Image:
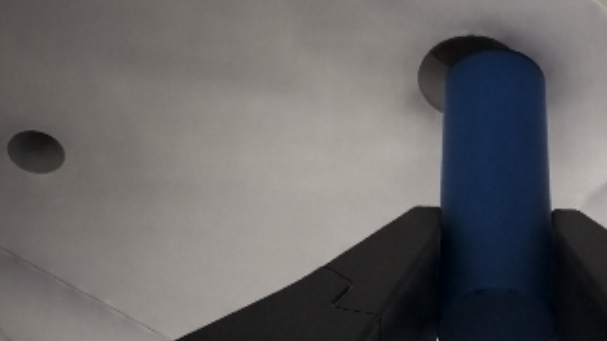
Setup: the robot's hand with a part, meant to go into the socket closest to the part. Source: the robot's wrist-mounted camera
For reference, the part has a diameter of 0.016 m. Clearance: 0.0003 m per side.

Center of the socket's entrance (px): (471, 79)
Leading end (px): (495, 84)
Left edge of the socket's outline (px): (418, 78)
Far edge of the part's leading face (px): (494, 121)
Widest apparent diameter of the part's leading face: 101 px
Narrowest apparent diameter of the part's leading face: 75 px
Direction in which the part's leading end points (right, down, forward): [-0.02, -0.63, 0.77]
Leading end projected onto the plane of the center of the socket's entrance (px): (494, 77)

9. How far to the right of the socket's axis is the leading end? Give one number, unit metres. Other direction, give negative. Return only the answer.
0.0037

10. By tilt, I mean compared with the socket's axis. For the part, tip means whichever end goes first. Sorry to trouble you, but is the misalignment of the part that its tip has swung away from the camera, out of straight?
No

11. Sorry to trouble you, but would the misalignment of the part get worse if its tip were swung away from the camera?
No
